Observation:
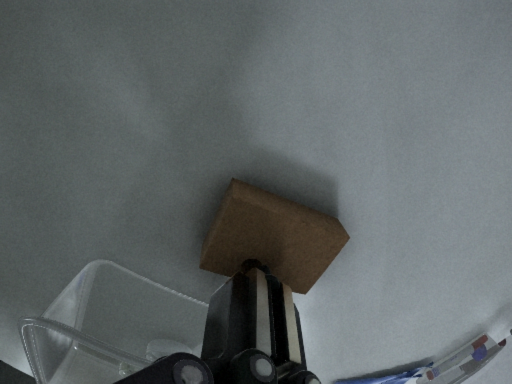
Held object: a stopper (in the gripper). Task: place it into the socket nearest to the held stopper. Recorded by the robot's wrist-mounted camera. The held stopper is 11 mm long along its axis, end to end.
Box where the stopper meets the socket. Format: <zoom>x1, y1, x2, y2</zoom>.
<zoom>210, 210, 310, 310</zoom>
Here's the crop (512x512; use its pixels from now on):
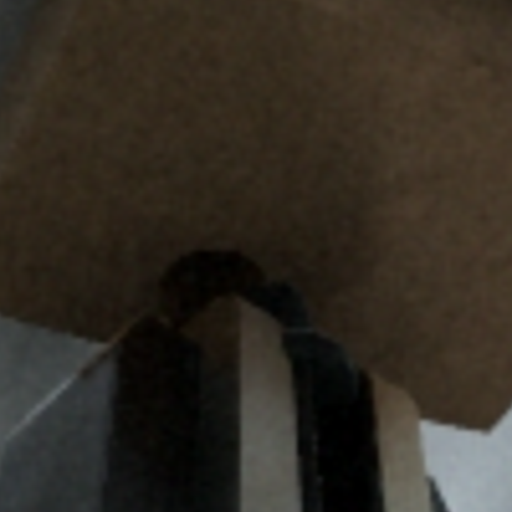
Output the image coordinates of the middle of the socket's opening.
(210, 291)
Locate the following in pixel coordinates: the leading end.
(268, 304)
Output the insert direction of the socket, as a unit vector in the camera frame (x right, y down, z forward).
[-0.10, -0.45, 0.89]
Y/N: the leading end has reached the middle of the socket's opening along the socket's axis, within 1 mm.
Yes
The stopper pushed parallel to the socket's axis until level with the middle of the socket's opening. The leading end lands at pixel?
(267, 299)
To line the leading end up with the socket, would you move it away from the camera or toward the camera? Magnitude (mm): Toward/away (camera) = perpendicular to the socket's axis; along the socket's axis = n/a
Toward, 1.8 mm
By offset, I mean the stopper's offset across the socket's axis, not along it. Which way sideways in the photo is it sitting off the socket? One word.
right
